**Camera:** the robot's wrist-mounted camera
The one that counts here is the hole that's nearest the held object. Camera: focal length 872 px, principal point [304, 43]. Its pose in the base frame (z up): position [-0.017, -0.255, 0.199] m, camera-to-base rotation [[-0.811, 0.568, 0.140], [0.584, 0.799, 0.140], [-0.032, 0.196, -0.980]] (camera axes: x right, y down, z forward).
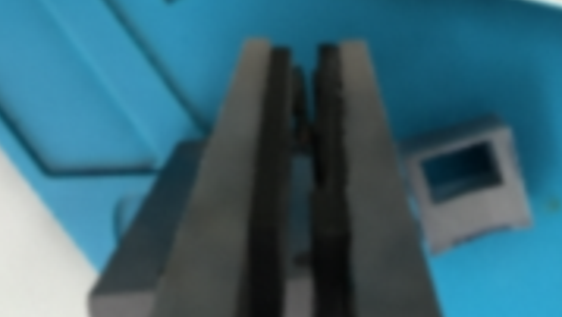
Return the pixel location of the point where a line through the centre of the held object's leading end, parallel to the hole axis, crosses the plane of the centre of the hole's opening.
[316, 252]
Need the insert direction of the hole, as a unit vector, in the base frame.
[0.49, 0.87, 0.00]
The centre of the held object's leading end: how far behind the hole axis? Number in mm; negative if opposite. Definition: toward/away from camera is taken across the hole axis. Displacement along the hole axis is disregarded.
+1.9
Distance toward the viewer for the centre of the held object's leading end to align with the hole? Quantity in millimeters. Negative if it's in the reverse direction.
+1.9
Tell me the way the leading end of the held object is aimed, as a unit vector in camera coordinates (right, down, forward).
[0.11, 0.98, 0.19]
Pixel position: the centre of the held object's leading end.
[305, 155]
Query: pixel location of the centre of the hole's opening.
[314, 258]
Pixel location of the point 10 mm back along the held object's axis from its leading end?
[298, 92]
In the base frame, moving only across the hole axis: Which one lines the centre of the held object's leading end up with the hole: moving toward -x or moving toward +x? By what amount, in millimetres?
+x, 0.3 mm
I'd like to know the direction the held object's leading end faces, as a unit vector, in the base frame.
[0.49, 0.87, 0.00]
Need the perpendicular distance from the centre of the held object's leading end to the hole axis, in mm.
2.0 mm
